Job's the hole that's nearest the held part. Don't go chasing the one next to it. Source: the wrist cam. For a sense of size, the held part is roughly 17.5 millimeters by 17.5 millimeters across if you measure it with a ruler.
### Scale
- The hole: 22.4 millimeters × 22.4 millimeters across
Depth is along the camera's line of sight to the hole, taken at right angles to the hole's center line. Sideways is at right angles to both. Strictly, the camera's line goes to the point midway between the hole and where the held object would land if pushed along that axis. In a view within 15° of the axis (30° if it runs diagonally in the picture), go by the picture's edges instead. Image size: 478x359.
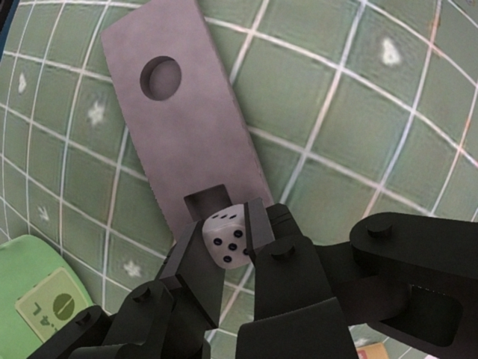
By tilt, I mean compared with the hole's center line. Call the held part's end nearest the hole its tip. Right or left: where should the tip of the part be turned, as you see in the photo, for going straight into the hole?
right
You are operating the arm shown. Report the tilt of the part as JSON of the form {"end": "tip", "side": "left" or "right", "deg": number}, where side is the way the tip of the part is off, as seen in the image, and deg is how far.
{"end": "tip", "side": "left", "deg": 5}
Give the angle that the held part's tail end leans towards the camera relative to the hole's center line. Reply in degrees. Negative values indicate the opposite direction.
4
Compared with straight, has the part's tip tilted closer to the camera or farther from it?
Farther from the camera.
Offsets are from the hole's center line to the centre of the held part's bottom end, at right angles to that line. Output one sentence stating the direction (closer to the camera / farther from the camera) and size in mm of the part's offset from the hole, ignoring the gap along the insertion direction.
The part is 6.9 mm closer to the camera.
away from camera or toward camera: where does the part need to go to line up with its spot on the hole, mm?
away from camera, 6.9 mm
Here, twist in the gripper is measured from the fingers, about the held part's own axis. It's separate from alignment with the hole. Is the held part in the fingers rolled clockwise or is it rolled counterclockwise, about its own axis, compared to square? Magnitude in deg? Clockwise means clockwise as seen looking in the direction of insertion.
1 degree counterclockwise
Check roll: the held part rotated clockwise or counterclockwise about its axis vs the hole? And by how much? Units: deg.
4 degrees counterclockwise
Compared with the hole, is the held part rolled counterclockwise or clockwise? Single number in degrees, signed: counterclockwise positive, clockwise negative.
4
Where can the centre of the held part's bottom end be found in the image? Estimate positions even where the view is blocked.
(234, 226)
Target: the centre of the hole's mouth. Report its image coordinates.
(211, 211)
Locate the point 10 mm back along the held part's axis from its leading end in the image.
(233, 237)
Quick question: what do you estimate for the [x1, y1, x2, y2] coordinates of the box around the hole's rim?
[182, 183, 240, 236]
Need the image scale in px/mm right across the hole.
2.0
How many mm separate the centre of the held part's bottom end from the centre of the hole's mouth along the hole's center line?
18.6 mm
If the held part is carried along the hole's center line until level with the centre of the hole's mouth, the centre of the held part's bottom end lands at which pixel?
(239, 209)
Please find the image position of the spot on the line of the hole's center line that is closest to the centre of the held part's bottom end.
(201, 227)
